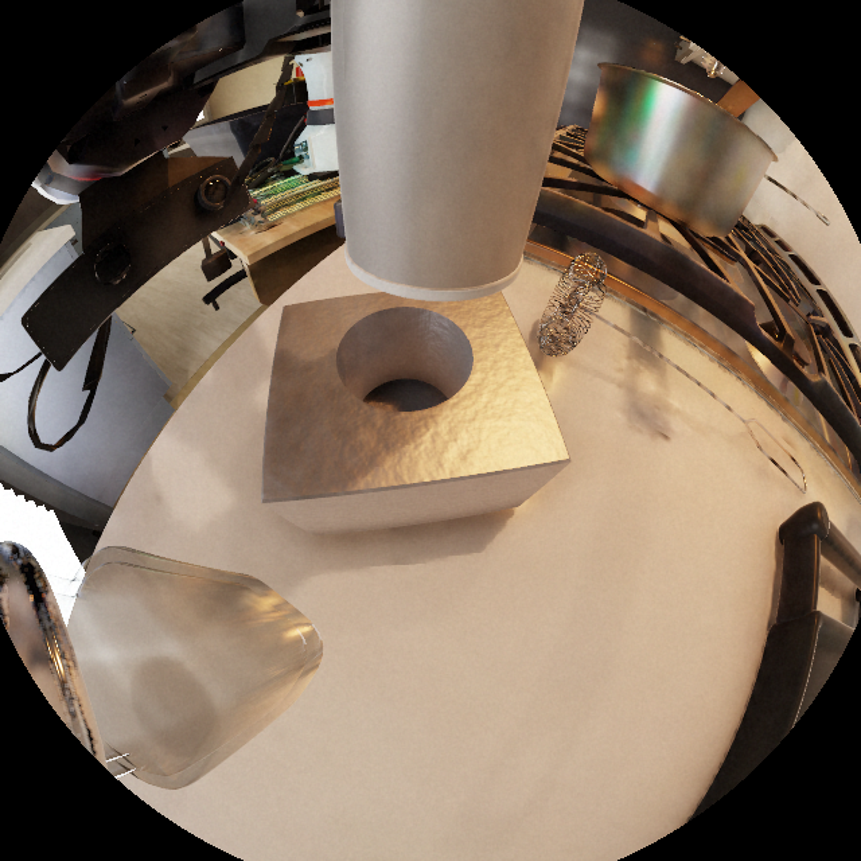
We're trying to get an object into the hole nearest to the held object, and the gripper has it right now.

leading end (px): (434, 249)
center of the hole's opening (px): (404, 352)
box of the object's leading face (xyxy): [345, 215, 520, 302]
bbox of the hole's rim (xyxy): [336, 307, 473, 411]
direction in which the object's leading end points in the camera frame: [-0.05, 0.47, 0.88]
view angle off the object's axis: 60 deg
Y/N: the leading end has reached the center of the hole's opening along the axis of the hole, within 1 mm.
no
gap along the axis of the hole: 31 mm
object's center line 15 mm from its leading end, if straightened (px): (439, 175)
